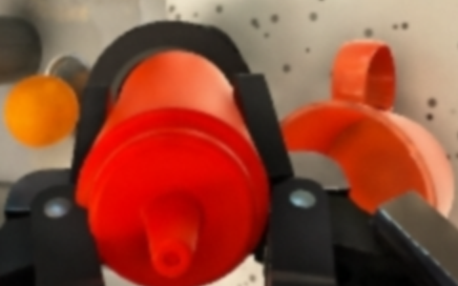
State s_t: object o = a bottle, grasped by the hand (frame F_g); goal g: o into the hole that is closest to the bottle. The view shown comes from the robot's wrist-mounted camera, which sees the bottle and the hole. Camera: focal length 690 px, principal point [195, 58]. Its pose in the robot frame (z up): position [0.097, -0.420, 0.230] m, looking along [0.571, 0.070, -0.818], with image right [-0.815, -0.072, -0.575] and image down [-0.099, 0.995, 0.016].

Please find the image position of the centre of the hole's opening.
[171, 108]
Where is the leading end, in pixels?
[176, 106]
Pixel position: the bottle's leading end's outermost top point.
[177, 49]
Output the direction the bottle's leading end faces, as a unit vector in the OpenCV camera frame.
[-0.09, -0.15, 0.98]
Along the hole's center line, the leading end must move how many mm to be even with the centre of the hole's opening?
Hard to tell when looking along the axis: about 0 to 24 mm. A look from the side would help.
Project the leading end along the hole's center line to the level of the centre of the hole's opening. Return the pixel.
[173, 101]
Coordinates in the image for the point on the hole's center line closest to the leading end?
[173, 114]
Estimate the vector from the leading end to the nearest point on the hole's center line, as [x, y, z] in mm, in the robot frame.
[0.5, 2.4, 0.5]
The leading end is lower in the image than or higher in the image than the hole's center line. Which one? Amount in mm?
2 mm higher
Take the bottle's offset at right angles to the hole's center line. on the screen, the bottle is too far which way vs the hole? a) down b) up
b
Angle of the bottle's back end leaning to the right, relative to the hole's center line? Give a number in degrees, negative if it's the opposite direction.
+0.3
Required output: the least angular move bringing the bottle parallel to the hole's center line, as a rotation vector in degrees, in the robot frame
[5, 1, 5]
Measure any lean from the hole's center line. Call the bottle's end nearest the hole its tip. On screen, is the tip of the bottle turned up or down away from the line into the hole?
up
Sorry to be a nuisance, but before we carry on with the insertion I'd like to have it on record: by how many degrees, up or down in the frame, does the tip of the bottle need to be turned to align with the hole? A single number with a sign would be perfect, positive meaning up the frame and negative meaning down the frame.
-7.2°
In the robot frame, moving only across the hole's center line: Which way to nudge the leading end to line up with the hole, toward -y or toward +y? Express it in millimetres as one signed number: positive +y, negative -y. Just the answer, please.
+2
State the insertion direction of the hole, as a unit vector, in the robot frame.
[0.64, 0.05, -0.77]
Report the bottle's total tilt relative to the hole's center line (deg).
7.2
